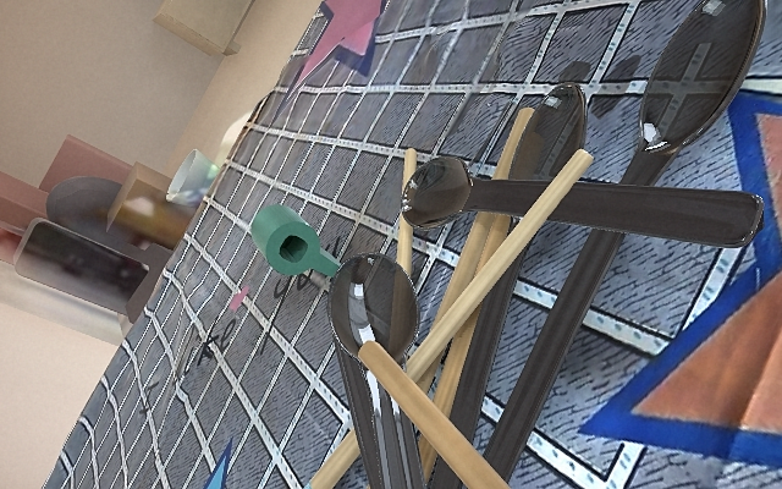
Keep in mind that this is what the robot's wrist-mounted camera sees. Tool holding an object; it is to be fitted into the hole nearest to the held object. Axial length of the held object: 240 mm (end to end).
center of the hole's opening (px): (293, 249)
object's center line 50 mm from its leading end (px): (443, 435)
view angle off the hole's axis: 22°
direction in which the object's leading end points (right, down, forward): [-0.43, -0.33, 0.84]
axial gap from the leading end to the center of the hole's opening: 120.6 mm
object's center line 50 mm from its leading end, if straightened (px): (433, 428)
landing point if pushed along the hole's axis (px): (282, 246)
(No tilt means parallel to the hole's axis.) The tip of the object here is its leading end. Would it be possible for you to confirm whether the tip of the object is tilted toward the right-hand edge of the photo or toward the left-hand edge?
It is tilted toward the left-hand edge.
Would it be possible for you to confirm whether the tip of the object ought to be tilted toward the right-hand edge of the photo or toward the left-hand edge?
It ought to be tilted toward the right-hand edge.
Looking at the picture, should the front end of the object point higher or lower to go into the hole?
lower
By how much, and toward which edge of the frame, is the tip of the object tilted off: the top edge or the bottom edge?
4° toward the top edge
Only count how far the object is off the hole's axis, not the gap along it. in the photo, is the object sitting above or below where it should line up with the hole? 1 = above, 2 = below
1
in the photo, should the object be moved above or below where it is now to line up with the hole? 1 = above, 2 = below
2
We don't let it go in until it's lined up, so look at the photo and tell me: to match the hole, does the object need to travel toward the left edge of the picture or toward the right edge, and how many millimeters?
Toward the right edge, 5.5 mm
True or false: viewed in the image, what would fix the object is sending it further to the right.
True
